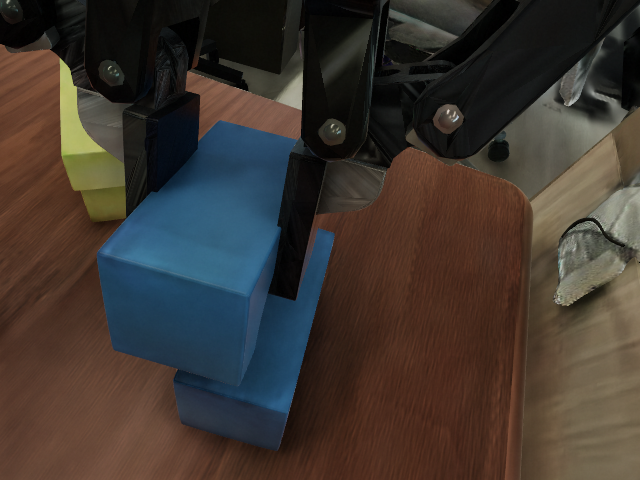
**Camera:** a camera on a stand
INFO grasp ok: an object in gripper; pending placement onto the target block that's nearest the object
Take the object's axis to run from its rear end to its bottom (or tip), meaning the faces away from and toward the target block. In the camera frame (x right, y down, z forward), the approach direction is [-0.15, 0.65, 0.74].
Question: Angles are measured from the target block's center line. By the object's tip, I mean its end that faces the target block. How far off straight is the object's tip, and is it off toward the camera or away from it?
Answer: 9°, toward the camera
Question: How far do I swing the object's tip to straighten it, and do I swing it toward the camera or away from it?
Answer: 9°, away from the camera
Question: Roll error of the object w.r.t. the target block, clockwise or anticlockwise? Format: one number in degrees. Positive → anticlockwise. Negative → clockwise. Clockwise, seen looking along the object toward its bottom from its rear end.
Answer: -1
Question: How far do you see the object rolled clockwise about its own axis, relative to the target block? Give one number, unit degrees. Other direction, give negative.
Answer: 1
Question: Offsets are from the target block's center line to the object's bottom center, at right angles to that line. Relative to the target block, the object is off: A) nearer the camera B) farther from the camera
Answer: B
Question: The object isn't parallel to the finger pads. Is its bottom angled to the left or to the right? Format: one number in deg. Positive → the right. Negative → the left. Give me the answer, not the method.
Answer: 0
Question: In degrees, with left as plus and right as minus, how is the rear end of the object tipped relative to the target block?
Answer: -2°
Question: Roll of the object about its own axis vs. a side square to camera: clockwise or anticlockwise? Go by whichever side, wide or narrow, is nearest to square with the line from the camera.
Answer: Clockwise
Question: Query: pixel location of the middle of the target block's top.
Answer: (266, 295)
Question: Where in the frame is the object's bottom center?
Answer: (225, 277)
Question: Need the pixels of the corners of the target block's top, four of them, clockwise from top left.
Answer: (249, 208), (337, 231), (289, 415), (169, 382)
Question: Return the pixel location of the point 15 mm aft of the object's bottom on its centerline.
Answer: (227, 234)
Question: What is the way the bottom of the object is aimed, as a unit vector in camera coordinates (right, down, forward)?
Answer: [-0.17, 0.76, 0.63]
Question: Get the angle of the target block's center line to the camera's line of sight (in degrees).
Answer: 34
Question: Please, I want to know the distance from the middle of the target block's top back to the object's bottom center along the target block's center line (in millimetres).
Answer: 5
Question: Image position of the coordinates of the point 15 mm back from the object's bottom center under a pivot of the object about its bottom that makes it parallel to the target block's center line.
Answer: (225, 240)
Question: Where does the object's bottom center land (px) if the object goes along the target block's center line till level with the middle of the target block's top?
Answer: (225, 288)
